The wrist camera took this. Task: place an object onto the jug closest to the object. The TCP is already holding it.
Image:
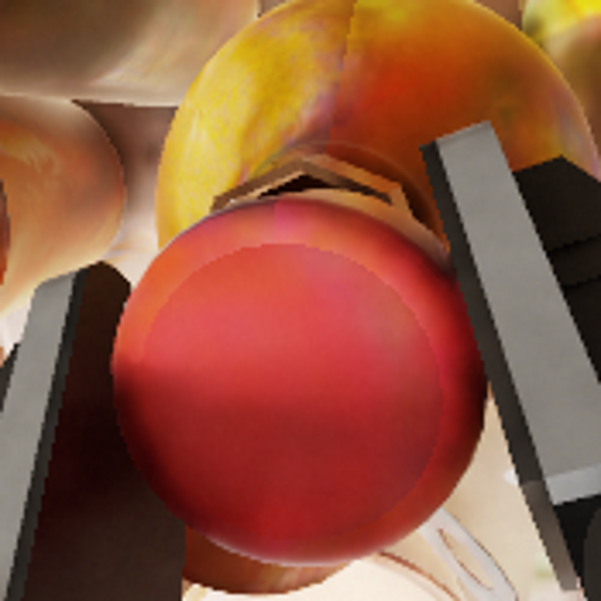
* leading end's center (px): (326, 340)
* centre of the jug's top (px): (303, 282)
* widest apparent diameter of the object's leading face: 299 px
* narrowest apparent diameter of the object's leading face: 285 px
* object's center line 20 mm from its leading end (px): (292, 391)
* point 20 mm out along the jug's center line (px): (259, 324)
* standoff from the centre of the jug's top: 4 mm
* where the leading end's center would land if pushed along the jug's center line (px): (332, 331)
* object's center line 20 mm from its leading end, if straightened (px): (287, 400)

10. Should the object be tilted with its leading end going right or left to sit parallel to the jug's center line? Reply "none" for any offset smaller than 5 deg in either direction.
none

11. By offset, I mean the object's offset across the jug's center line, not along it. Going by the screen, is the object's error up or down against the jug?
The error is down on the screen.

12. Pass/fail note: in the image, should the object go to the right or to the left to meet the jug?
To the left

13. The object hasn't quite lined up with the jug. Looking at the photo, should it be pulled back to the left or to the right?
It should be pulled back to the left.
